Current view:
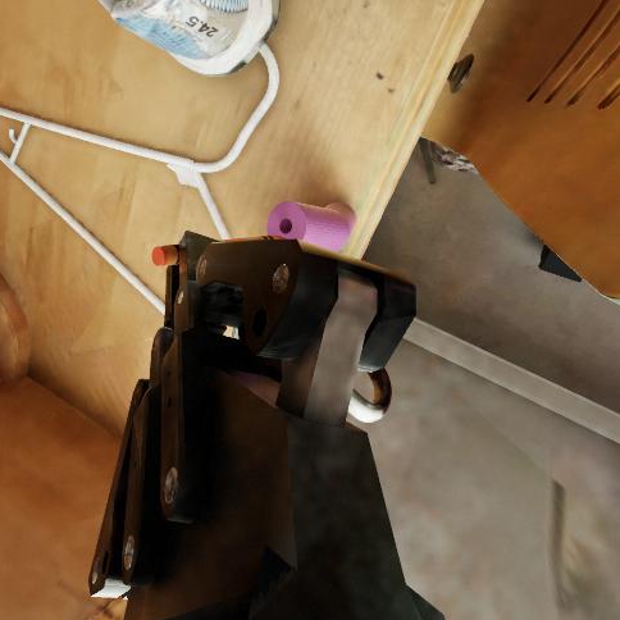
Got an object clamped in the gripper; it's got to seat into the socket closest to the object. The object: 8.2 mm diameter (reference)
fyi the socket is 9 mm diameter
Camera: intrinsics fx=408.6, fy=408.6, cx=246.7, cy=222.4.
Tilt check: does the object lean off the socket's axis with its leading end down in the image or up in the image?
up

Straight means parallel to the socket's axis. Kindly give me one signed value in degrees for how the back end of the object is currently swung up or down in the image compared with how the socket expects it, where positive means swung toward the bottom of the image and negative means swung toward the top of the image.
+6°

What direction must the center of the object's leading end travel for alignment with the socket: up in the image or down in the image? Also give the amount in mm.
up, 8.4 mm

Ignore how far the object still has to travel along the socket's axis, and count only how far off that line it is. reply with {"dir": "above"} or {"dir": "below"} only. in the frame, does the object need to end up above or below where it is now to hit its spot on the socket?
{"dir": "above"}

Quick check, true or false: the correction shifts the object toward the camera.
False

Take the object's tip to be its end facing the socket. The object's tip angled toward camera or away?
away
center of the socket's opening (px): (285, 226)
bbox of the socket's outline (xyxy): [279, 218, 292, 233]
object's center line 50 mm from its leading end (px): (225, 248)
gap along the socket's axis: 3.6 mm
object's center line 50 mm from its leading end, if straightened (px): (221, 235)
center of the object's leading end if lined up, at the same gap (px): (281, 225)
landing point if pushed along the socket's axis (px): (290, 241)
